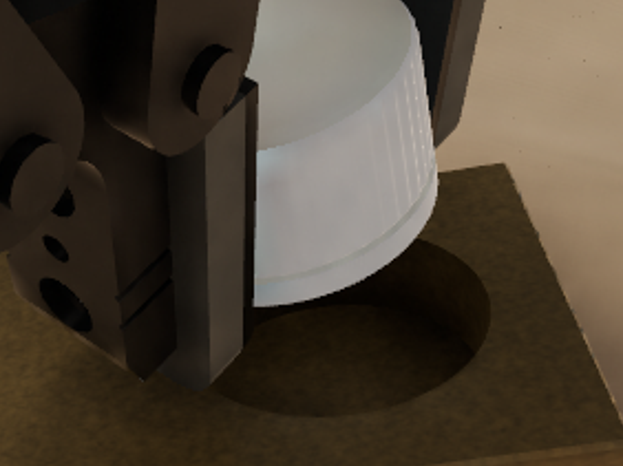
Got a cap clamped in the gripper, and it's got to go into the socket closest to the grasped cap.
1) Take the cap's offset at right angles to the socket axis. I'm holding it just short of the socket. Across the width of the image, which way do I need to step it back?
To the right.
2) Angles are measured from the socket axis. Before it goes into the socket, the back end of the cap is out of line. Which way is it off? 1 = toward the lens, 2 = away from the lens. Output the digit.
1
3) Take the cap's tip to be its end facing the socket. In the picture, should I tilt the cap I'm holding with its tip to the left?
Yes
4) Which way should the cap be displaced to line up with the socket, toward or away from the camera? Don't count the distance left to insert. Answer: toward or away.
toward
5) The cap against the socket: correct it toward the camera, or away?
toward the camera
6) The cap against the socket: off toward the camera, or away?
away
